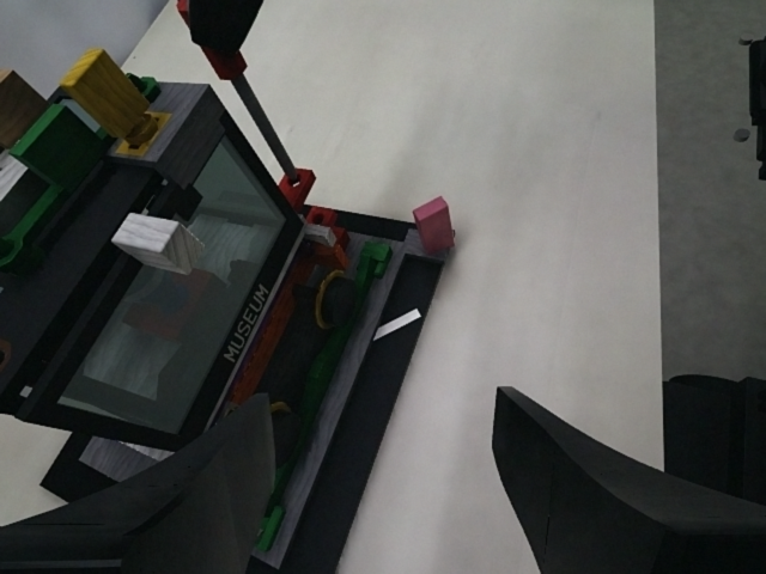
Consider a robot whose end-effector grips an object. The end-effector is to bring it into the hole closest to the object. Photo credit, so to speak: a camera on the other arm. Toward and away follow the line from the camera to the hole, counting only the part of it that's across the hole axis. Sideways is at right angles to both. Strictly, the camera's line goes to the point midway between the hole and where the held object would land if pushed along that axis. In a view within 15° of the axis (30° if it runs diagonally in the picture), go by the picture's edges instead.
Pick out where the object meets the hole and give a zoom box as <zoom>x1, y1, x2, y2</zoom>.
<zoom>240, 110, 360, 230</zoom>
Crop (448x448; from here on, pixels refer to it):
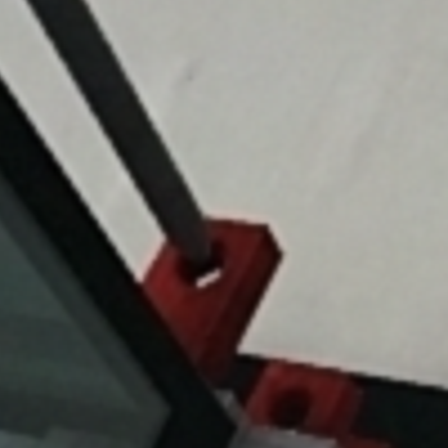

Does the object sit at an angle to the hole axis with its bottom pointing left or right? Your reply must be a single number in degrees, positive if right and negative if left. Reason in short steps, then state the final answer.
Bottom at (201, 256)
50 mm back along its center line: (78, 39)
If it were straight, that would be at (72, 42)
The difference has a component of 6.4 px right
At about 6.36 px/mm, that's 6.4 / 6.36 = 1.0 mm
Its back end leans asin(1.0 / 50) = 1° that way, so its bottom points left
Answer: -1

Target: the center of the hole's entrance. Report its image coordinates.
(198, 263)

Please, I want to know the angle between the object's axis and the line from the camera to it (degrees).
48°

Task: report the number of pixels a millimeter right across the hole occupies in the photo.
5.4

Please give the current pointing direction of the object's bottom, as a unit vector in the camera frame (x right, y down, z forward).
[0.22, 0.47, 0.86]

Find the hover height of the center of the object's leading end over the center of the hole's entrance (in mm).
2.9 mm

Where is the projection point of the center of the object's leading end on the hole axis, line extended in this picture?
(192, 252)

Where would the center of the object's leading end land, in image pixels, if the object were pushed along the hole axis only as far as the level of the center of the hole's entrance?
(208, 266)
